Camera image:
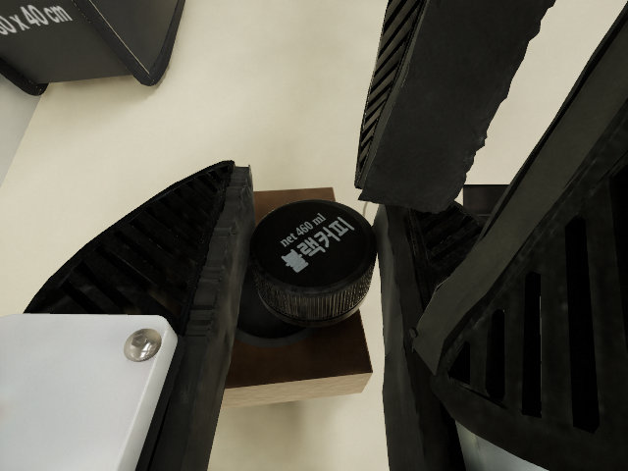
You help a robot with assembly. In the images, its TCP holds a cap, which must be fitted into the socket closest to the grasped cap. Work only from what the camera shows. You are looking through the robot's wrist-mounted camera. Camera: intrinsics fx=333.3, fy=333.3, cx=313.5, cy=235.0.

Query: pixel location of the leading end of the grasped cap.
[313, 276]
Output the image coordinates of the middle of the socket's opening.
[276, 284]
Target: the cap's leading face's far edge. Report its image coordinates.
[310, 234]
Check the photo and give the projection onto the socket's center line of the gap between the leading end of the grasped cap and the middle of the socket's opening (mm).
7.2 mm
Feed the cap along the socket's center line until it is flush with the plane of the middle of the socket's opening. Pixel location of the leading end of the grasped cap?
[313, 286]
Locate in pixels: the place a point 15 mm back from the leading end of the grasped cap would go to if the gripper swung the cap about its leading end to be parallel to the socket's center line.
[315, 251]
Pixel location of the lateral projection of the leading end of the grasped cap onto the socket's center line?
[275, 274]
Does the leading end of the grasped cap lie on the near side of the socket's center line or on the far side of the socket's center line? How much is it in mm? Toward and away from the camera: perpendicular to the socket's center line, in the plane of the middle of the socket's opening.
near side, 1.3 mm
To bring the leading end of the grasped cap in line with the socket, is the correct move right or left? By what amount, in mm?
left, 13.4 mm
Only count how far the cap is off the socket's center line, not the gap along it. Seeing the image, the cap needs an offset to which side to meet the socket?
The left
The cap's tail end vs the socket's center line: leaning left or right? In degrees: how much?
left, 1°
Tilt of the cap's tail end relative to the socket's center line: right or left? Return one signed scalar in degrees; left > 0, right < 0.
1
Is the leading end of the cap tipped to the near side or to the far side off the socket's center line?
near side
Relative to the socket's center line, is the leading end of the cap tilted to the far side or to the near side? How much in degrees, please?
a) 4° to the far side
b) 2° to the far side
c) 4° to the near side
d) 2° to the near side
c
